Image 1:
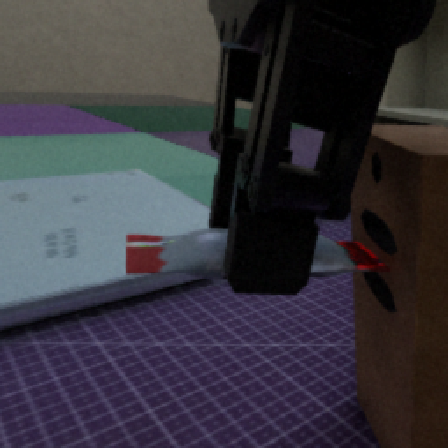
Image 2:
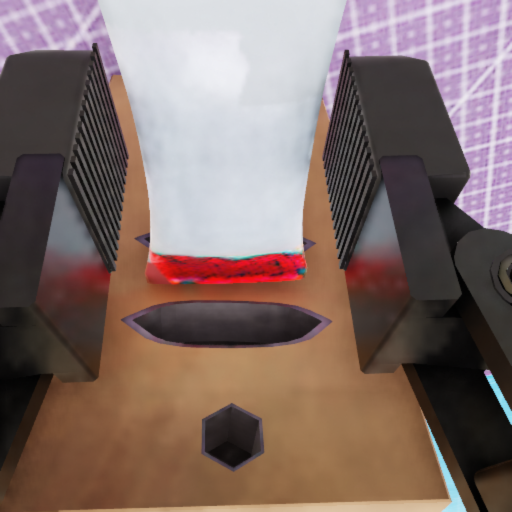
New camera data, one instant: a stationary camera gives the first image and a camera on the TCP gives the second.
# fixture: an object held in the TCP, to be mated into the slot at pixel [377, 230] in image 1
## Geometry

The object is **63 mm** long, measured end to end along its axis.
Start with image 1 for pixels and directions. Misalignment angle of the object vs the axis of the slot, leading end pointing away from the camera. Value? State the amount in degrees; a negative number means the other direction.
+7

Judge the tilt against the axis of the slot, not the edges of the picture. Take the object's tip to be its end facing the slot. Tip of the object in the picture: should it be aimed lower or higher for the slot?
higher

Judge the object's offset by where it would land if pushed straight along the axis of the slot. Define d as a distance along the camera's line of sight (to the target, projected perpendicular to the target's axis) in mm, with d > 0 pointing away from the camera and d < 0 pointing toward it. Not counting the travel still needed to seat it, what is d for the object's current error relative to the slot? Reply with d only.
2.6

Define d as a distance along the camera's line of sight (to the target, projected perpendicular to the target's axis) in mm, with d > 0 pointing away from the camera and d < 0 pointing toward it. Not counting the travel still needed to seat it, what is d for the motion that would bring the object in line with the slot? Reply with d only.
-2.6
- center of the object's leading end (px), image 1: (373, 255)
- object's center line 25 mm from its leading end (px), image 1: (292, 254)
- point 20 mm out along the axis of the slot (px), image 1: (311, 236)
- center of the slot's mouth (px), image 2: (229, 323)
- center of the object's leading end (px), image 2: (226, 281)
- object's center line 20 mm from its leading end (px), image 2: (225, 205)
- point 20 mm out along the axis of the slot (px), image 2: (238, 234)
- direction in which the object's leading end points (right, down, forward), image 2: [-0.04, 0.58, 0.81]
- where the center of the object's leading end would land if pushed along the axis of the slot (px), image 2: (226, 286)
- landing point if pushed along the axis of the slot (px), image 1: (377, 255)

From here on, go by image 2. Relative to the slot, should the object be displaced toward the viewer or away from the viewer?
Toward the viewer

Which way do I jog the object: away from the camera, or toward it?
toward
